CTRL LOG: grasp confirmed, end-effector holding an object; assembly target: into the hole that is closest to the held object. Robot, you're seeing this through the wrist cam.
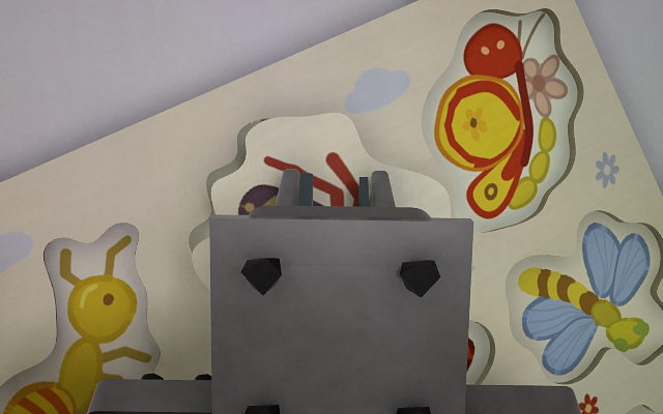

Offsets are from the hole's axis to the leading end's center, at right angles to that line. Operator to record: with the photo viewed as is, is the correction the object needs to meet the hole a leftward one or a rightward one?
Rightward
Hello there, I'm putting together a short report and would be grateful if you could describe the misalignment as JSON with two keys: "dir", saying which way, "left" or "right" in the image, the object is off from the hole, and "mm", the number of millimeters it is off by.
{"dir": "left", "mm": 3}
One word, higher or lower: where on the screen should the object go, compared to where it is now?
higher
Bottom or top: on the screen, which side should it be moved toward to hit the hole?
top
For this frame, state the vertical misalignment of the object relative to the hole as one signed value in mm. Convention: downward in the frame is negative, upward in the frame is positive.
-4 mm
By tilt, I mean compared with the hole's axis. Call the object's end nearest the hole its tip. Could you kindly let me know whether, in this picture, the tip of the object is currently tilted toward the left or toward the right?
The tip is tilted toward the right.
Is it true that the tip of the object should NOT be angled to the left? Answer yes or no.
no
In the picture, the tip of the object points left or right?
right
